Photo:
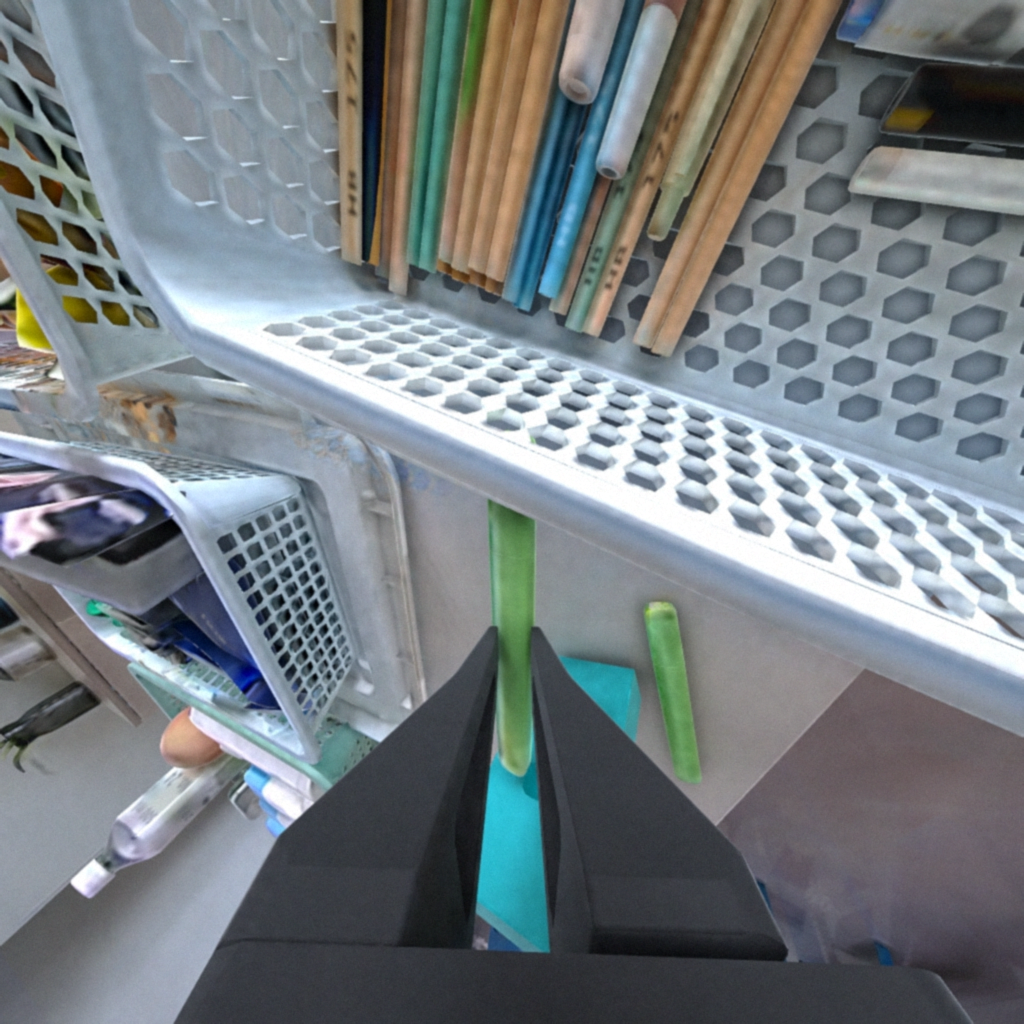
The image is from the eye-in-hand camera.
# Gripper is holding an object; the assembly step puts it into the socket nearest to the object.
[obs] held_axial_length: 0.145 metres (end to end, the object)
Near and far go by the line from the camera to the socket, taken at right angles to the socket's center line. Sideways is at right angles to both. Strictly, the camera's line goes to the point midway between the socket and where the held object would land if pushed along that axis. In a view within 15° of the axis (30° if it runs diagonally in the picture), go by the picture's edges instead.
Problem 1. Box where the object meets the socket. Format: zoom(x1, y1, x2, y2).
zoom(420, 670, 610, 860)
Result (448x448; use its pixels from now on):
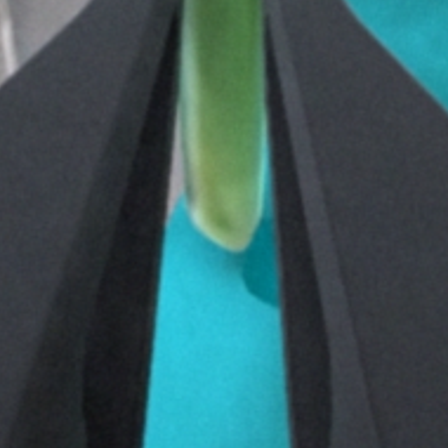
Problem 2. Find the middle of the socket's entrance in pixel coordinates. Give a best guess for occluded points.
(290, 264)
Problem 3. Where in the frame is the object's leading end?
(223, 221)
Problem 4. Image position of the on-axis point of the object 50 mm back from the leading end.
(221, 23)
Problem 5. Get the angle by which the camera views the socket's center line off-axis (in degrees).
31.0°
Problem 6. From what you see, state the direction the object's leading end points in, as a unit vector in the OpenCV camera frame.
[0.01, 0.94, 0.34]
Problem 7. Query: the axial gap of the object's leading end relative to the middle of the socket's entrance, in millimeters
17.9 mm
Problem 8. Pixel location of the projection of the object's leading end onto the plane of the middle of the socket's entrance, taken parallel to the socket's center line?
(250, 278)
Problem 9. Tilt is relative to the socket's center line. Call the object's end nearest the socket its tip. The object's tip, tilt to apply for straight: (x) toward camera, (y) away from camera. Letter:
x
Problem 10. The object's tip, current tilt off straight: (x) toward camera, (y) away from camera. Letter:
y
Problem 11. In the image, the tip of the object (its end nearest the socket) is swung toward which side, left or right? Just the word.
left
